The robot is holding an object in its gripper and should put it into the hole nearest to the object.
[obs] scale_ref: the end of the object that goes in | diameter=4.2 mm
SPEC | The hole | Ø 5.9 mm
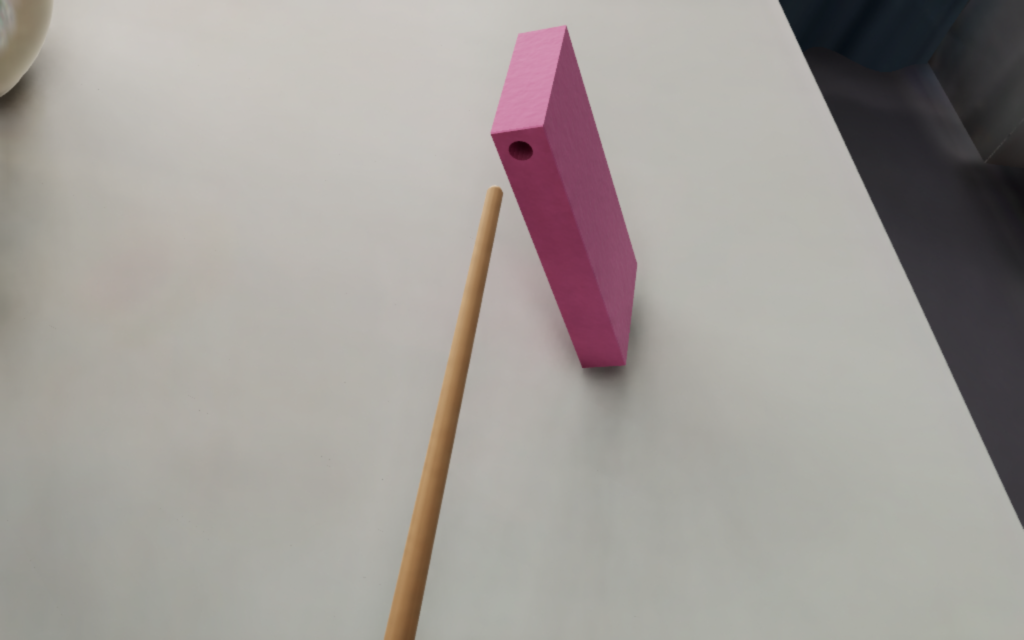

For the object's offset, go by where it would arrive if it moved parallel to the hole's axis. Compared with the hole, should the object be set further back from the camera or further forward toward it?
Further back
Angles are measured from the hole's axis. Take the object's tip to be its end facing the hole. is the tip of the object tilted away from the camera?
no
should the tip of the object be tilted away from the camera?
yes
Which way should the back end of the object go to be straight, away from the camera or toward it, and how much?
Toward the camera, 12 degrees.
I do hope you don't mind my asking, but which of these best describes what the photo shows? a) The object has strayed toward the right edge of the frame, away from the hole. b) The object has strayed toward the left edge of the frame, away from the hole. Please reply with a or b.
b
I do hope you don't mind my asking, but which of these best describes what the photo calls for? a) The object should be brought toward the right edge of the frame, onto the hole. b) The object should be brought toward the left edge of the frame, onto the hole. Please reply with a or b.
a
